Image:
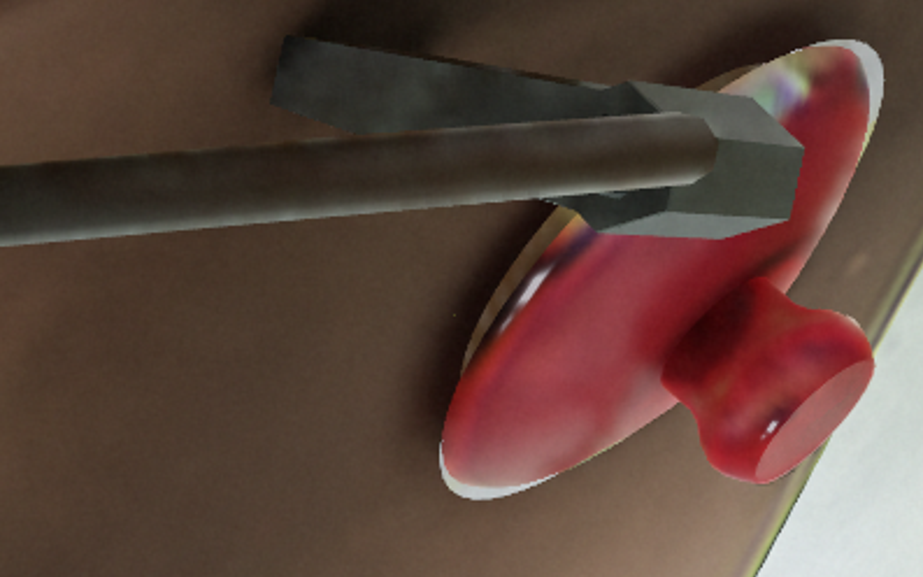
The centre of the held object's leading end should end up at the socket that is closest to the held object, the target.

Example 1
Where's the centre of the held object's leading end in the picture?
[692, 147]
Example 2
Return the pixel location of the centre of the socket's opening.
[611, 156]
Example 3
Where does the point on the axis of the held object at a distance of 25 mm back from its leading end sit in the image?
[578, 157]
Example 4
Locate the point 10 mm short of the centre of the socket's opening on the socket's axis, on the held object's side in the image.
[565, 152]
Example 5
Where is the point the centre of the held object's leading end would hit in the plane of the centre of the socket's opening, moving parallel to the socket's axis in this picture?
[698, 147]
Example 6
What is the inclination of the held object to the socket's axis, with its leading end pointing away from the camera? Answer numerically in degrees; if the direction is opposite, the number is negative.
1
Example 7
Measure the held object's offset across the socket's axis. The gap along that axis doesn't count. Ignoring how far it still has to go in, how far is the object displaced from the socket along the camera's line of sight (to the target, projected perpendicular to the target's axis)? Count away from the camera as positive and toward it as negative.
-8.3 mm
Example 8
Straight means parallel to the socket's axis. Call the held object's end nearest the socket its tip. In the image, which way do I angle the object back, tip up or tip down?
Tip down
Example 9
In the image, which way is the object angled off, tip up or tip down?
Tip up
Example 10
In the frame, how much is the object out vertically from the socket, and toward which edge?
1.6 mm, toward the top edge
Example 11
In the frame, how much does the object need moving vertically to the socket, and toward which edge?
1.6 mm, toward the bottom edge
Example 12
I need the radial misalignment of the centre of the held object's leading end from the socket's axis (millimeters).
8.4
